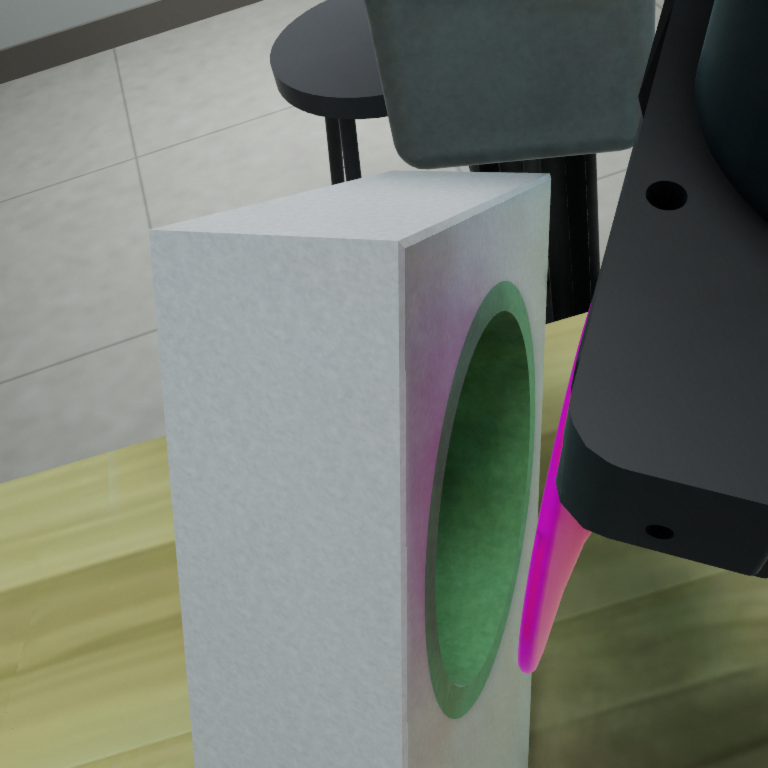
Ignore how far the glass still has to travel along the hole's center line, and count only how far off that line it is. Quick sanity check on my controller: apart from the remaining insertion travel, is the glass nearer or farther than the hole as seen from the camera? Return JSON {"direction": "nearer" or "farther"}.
{"direction": "nearer"}
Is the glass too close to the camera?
Yes.
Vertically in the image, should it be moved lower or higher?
Lower
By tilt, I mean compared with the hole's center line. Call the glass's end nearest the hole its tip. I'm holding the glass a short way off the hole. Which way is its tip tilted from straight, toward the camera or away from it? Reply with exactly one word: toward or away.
toward
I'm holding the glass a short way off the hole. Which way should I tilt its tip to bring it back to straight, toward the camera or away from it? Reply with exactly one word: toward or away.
away
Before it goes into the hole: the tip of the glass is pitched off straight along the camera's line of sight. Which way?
Toward the lens
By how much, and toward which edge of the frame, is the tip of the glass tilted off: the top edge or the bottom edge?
5° toward the top edge
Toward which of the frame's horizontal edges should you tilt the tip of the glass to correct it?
Toward the bottom edge
